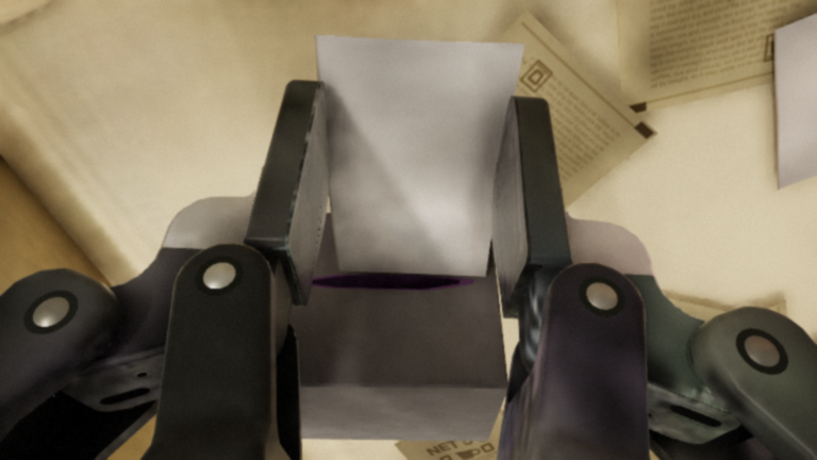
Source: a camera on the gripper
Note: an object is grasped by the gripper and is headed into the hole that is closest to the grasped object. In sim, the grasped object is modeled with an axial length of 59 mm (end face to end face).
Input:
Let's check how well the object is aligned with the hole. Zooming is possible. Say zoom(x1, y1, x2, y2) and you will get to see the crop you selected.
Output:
zoom(180, 0, 590, 410)
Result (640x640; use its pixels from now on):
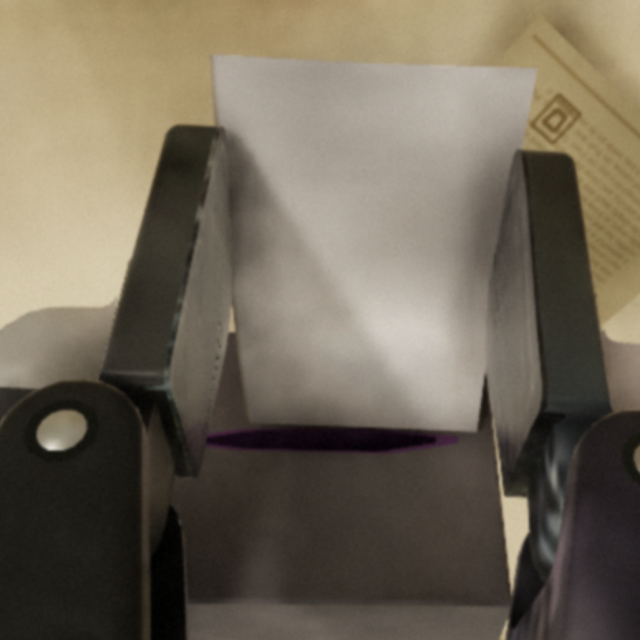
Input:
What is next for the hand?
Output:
Tilt the object's rear end 3.2° to the left and 13.8° toward the viewer, pivoting on its leading end. Move the object 7.3 mm to the left and 0.8 mm toward the viewer. Then slide it straight in.
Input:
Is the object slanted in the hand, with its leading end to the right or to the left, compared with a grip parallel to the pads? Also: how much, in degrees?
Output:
2.7° right
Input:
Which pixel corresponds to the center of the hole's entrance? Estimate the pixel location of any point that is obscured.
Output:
[318, 440]
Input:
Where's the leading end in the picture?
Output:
[361, 428]
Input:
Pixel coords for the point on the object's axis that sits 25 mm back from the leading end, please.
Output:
[363, 302]
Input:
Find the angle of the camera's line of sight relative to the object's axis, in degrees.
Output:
45.9
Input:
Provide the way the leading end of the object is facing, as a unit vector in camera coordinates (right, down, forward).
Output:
[-0.01, 0.78, 0.63]
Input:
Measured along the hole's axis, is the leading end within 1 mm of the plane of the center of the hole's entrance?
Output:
Yes
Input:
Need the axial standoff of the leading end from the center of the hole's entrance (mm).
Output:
1.0
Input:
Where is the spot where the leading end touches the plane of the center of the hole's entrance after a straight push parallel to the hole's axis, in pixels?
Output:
[361, 431]
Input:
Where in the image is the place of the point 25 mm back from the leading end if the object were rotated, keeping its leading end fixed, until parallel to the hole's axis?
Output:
[357, 331]
